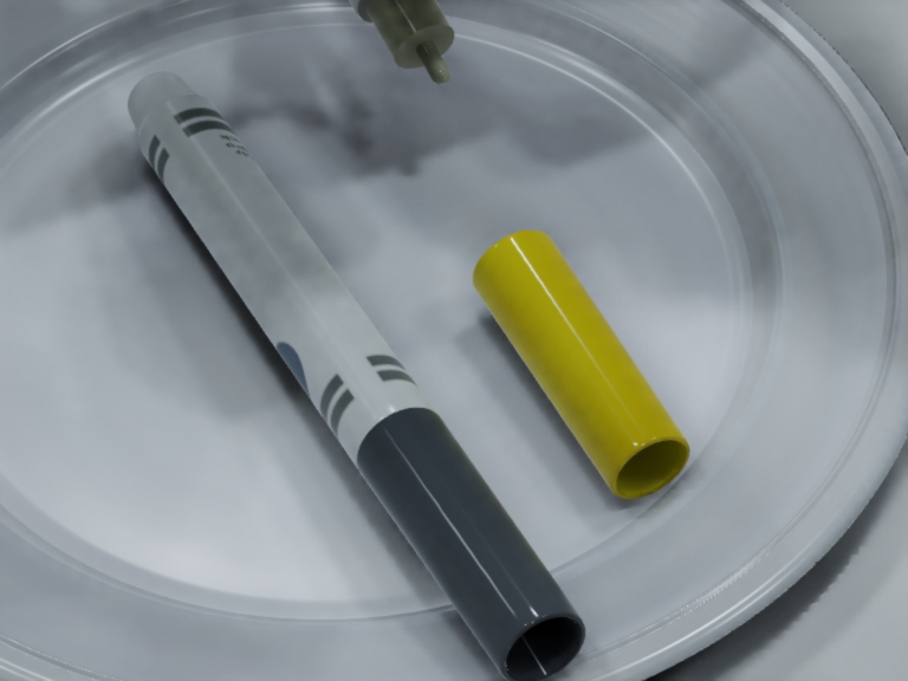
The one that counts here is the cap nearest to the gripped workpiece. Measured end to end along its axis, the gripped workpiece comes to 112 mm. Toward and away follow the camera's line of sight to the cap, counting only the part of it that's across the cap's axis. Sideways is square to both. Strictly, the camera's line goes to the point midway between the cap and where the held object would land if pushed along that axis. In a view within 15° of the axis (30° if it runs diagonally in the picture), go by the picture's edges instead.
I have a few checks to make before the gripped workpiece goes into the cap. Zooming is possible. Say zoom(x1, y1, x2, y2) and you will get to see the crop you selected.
zoom(270, 0, 690, 420)
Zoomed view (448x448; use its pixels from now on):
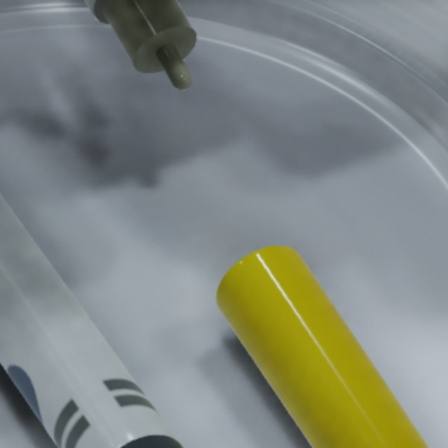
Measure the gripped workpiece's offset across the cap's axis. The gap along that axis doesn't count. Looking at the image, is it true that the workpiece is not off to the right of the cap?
No
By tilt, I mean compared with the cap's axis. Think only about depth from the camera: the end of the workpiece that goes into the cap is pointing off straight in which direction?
Away from the camera
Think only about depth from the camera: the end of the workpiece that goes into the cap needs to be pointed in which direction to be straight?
Toward the camera
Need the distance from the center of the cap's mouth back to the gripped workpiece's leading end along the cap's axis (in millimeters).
35.4 mm
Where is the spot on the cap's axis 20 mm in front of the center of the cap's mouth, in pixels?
[198, 191]
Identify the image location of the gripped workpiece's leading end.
[186, 88]
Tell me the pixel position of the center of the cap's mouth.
[258, 281]
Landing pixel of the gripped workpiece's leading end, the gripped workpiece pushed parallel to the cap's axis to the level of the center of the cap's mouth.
[293, 243]
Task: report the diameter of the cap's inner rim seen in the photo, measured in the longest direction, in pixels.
94 px
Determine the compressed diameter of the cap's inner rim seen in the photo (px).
54 px
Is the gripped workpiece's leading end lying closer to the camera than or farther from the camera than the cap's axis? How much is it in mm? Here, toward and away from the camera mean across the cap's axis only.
closer, 2.8 mm
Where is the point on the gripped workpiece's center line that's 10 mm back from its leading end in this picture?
[159, 39]
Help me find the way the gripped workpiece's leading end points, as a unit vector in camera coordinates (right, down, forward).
[0.43, 0.79, -0.45]
